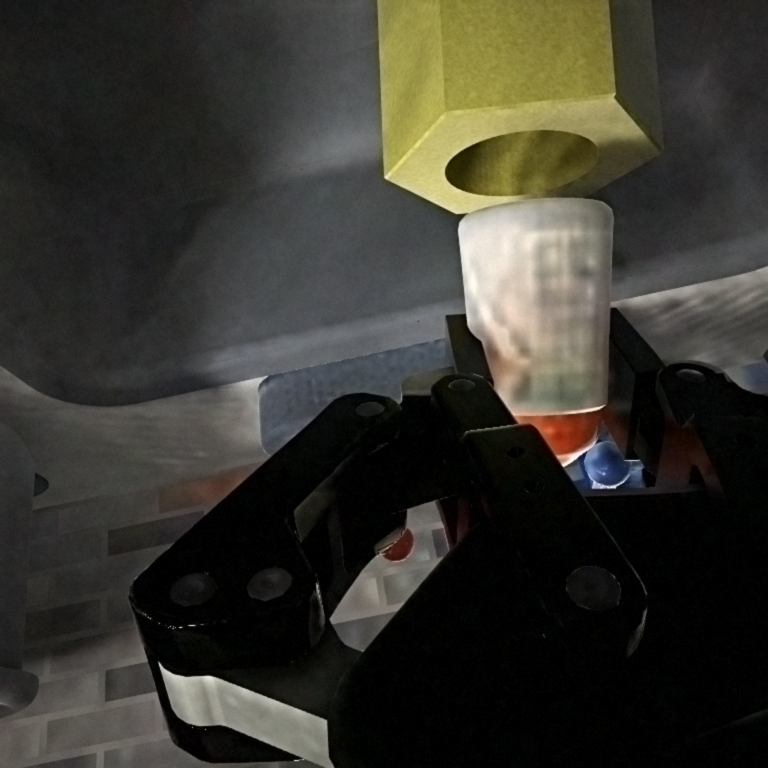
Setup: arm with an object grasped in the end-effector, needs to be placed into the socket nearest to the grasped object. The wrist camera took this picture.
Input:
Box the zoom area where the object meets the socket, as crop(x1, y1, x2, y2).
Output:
crop(308, 60, 768, 520)
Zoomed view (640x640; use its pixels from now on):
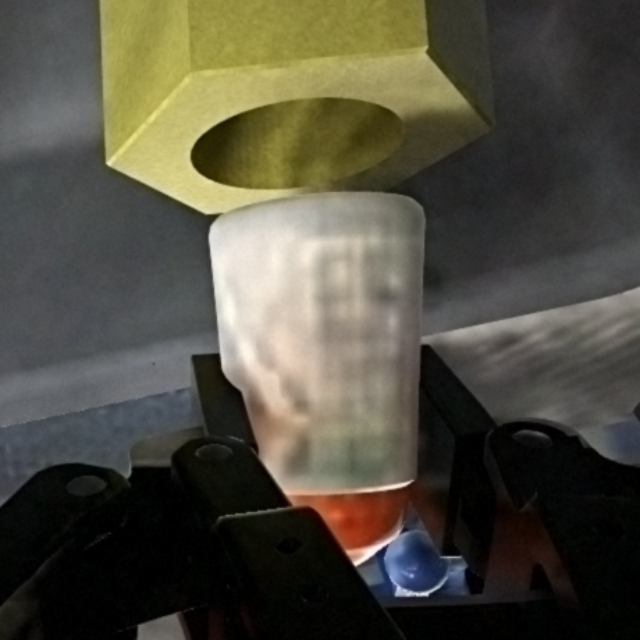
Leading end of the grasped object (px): (313, 210)
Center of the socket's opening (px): (295, 148)
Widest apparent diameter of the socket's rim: 216 px
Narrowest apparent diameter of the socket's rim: 87 px
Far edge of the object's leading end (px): (314, 227)
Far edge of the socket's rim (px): (298, 187)
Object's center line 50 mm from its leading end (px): (323, 507)
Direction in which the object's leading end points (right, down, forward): [-0.05, -1.00, -0.07]
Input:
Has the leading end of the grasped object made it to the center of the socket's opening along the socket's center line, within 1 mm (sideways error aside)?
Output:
No
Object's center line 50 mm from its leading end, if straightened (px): (332, 509)
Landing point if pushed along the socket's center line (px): (308, 132)
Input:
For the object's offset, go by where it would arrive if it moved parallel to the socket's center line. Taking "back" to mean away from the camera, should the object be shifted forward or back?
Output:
back
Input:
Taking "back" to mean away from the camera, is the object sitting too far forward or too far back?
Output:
too far forward
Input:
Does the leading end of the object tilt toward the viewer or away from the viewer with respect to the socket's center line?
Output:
Toward
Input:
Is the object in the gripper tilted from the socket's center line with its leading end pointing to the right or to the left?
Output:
Right
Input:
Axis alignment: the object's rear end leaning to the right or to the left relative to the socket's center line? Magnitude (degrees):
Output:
Left, 2°
